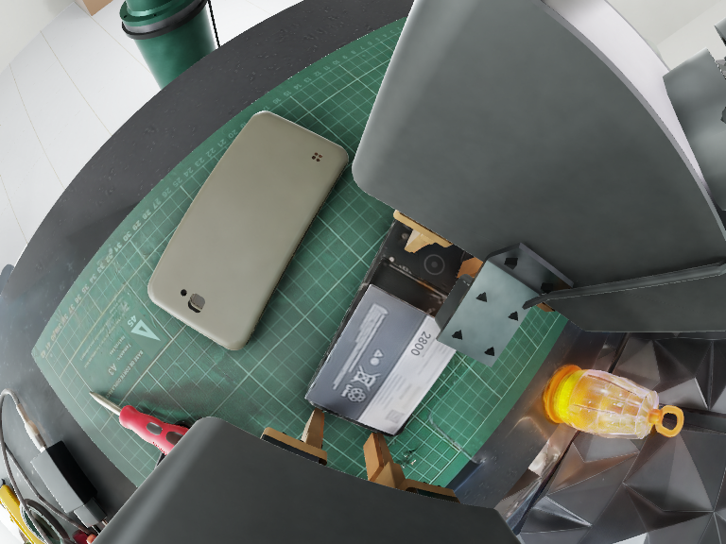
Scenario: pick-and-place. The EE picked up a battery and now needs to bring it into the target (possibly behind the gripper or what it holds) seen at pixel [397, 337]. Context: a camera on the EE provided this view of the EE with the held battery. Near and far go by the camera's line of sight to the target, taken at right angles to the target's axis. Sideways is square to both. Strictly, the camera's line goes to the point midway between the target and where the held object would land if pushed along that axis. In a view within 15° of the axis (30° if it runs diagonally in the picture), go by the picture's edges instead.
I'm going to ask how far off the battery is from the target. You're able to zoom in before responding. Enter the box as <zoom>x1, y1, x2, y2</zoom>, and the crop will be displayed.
<zoom>220, 190, 540, 510</zoom>
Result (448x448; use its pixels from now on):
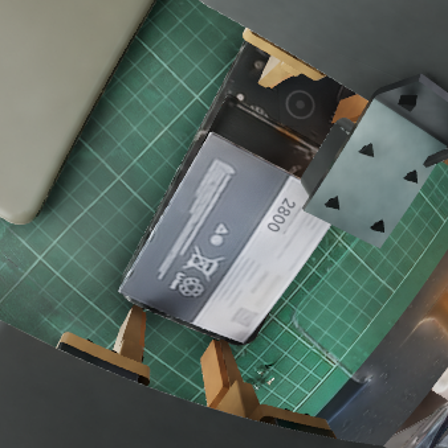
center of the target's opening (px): [248, 206]
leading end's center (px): [228, 248]
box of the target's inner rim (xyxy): [141, 92, 341, 313]
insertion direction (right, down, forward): [-0.19, 0.11, 0.98]
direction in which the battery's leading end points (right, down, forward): [0.00, -0.18, 0.98]
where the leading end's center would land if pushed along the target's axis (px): [218, 240]
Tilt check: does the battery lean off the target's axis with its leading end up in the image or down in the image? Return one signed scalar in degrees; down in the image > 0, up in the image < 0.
-19.7
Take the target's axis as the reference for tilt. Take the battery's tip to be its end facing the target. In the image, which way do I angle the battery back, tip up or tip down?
Tip down
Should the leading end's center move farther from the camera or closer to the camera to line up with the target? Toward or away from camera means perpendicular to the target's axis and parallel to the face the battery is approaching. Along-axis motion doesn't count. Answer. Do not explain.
farther
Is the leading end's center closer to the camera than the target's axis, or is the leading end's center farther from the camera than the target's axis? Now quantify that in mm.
closer, 5.1 mm
